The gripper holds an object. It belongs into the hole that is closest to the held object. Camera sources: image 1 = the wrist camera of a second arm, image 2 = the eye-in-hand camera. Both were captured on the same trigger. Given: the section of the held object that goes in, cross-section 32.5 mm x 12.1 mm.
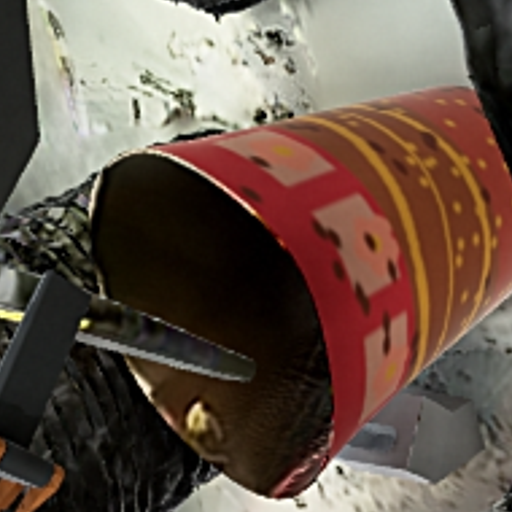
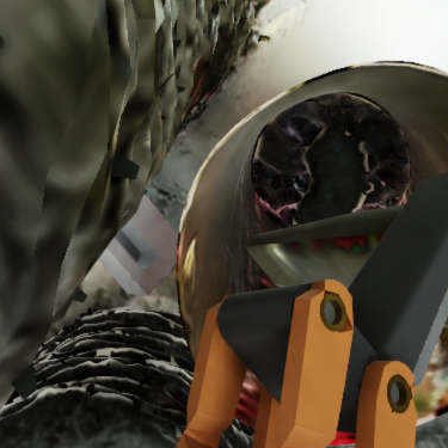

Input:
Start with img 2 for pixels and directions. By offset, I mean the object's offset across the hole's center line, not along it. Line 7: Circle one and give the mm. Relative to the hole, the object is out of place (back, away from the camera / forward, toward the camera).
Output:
Back, away from the camera, 6.8 mm
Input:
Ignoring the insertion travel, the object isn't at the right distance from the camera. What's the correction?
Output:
Bring it closer to the camera.
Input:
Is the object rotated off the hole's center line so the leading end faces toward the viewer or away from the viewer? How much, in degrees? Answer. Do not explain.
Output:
6° away
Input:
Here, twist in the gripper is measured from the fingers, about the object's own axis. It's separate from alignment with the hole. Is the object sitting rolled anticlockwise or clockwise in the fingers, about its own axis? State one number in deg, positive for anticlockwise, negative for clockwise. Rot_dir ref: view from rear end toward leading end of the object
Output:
+1
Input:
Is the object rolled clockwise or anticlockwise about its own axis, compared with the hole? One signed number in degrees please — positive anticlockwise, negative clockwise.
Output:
0
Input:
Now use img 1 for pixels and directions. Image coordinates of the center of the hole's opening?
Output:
(369, 436)
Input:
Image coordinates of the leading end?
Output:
(236, 369)
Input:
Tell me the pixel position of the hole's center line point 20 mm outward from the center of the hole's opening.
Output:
(350, 426)
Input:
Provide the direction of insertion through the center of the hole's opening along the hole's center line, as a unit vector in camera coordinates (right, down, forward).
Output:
[0.58, 0.40, 0.72]
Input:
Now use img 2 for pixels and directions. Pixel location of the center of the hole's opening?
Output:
(135, 243)
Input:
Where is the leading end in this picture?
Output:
(268, 260)
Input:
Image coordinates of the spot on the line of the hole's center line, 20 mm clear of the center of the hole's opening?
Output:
(148, 243)
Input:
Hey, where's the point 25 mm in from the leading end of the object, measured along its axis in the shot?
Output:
(298, 261)
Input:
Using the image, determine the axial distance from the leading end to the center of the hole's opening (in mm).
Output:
134.7
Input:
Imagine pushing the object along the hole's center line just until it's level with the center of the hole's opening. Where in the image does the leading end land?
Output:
(144, 260)
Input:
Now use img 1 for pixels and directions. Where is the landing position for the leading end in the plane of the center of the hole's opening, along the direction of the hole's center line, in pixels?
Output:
(385, 442)
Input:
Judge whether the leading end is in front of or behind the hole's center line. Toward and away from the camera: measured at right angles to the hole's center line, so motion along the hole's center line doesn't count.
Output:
in front
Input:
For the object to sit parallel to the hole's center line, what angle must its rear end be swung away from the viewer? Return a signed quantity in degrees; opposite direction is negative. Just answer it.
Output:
-2
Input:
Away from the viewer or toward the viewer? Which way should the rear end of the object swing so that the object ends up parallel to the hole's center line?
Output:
toward
